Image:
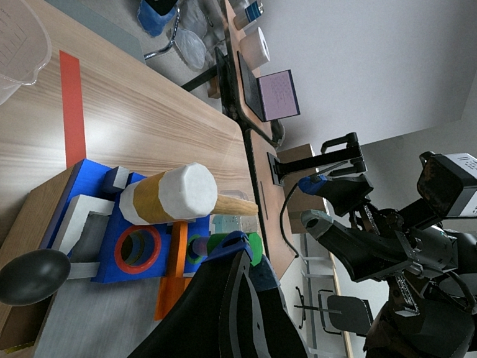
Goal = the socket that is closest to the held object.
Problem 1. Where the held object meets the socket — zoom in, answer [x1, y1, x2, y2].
[150, 200, 250, 300]
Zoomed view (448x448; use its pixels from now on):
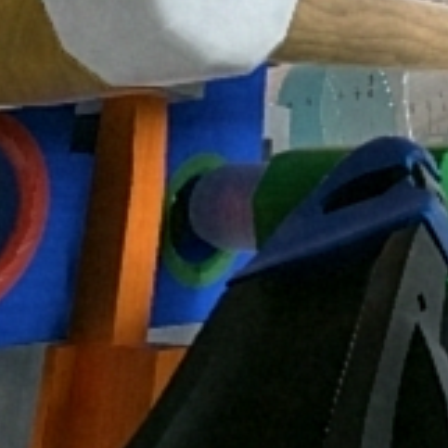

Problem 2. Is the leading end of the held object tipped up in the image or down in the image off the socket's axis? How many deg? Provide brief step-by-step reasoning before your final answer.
Leading end at (216, 204)
20 mm back along its center line: (282, 207)
If it were straight, that would be at (291, 200)
The difference has a component of 6.1 px down in the image
At about 5.42 px/mm, that's 6.1 / 5.42 = 1.1 mm
Its back end leans asin(1.1 / 20) = 3° that way, so its leading end points up in the image
Final answer: 3° up

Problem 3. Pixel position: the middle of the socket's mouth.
(204, 218)

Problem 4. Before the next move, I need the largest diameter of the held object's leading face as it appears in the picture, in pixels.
77

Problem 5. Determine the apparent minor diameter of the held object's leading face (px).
55

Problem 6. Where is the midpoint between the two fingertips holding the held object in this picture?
(427, 163)

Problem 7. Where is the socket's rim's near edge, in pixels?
(170, 220)

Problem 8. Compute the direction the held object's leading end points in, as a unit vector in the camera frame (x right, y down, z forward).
[-0.79, 0.20, 0.58]

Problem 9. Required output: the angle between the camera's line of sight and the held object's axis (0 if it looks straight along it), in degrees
40

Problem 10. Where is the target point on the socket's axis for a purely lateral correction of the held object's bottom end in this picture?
(223, 217)

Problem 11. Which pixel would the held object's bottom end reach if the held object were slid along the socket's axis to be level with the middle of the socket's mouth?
(197, 205)
